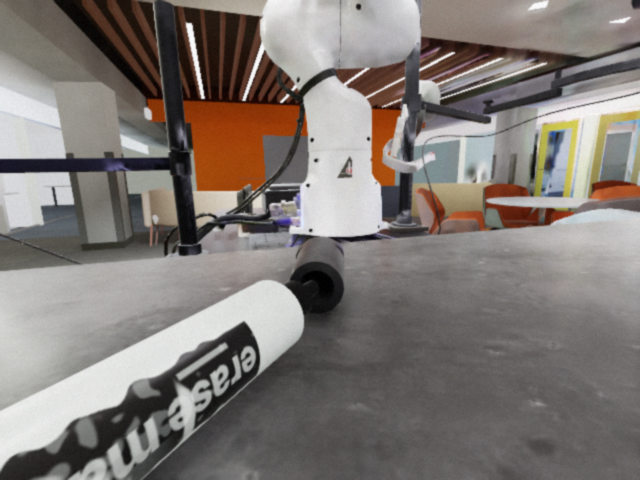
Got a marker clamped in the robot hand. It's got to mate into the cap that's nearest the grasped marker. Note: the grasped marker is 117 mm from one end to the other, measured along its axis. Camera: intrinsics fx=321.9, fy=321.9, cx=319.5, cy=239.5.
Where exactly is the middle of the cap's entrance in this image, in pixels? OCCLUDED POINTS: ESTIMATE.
x=316, y=288

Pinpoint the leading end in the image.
x=316, y=284

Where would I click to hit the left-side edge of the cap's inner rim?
x=298, y=284

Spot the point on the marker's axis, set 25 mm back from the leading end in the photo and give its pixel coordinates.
x=262, y=321

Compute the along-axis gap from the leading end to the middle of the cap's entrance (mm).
3 mm

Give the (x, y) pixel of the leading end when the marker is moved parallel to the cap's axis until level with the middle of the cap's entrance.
x=316, y=281

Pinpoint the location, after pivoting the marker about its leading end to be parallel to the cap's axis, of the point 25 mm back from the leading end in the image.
x=309, y=327

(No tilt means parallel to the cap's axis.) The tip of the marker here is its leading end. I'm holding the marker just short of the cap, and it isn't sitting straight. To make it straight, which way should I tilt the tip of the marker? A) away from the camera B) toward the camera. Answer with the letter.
A

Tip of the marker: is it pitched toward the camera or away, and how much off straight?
Toward, 4°

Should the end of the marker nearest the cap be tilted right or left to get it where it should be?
left

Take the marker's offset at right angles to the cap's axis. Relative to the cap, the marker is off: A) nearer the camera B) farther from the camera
A

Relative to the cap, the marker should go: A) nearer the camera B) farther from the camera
B
